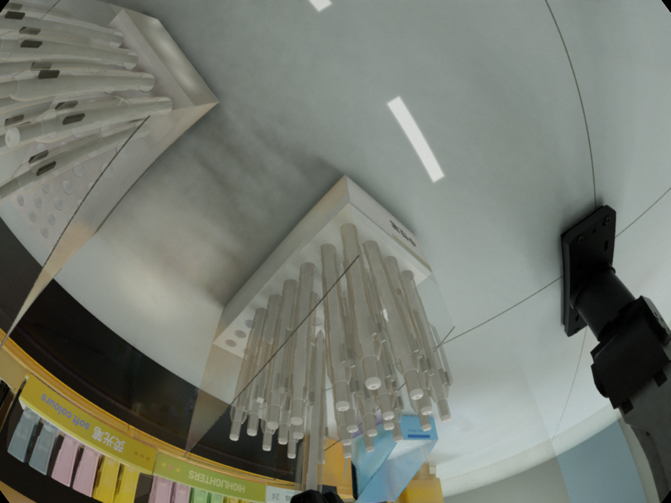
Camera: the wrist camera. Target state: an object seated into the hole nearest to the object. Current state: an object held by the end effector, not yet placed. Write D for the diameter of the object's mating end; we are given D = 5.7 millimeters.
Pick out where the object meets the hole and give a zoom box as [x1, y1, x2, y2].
[270, 300, 370, 400]
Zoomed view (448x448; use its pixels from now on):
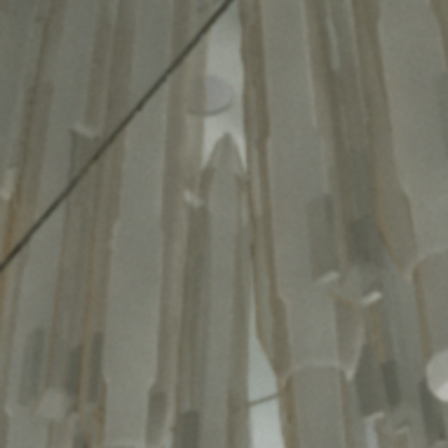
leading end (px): (227, 132)
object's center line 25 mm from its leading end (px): (219, 255)
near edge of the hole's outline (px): (203, 76)
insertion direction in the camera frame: [-0.02, -0.58, 0.81]
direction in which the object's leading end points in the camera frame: [0.01, -0.47, 0.88]
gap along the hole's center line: 11 mm
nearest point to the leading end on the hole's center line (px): (201, 149)
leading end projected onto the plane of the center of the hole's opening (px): (228, 79)
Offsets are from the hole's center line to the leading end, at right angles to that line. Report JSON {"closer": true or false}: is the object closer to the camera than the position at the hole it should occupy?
{"closer": true}
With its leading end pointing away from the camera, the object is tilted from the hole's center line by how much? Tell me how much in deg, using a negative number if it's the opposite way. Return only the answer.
7.4
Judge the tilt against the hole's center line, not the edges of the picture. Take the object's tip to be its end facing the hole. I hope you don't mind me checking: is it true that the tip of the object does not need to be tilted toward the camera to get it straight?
No
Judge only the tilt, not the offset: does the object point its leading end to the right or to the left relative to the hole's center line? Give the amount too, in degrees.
2.2 deg right
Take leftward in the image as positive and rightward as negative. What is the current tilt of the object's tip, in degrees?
-2.2°
